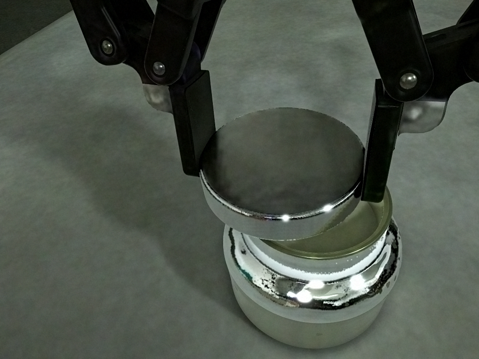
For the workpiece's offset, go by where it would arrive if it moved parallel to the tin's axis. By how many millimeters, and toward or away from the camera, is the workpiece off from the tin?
3.4 mm away from the camera.

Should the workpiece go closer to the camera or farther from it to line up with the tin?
Closer

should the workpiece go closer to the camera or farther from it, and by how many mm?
closer to the camera, 3.4 mm

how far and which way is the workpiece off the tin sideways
13.1 mm left

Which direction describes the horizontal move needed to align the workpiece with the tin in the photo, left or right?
Right
